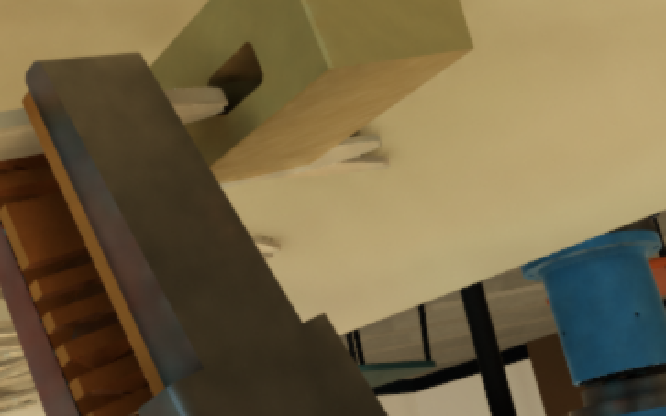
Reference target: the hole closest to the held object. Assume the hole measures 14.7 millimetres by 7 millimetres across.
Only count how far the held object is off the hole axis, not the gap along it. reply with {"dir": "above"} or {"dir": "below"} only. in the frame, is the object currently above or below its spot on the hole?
{"dir": "below"}

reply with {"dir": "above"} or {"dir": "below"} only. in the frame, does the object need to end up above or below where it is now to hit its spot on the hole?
{"dir": "above"}

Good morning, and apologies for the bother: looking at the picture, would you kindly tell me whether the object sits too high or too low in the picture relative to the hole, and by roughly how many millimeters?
Too low, by 3 mm

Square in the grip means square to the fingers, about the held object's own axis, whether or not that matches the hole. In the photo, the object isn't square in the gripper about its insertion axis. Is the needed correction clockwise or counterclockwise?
Counterclockwise

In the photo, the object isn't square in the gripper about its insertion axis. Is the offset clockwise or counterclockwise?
Clockwise

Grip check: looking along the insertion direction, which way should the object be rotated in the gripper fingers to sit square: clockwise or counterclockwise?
Counterclockwise

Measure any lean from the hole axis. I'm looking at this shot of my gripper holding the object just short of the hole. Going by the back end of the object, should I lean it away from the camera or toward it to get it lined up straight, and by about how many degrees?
Away from the camera, 11.7°

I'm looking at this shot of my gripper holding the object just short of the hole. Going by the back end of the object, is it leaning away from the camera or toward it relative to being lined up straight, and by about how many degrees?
Toward the camera, 11.7°
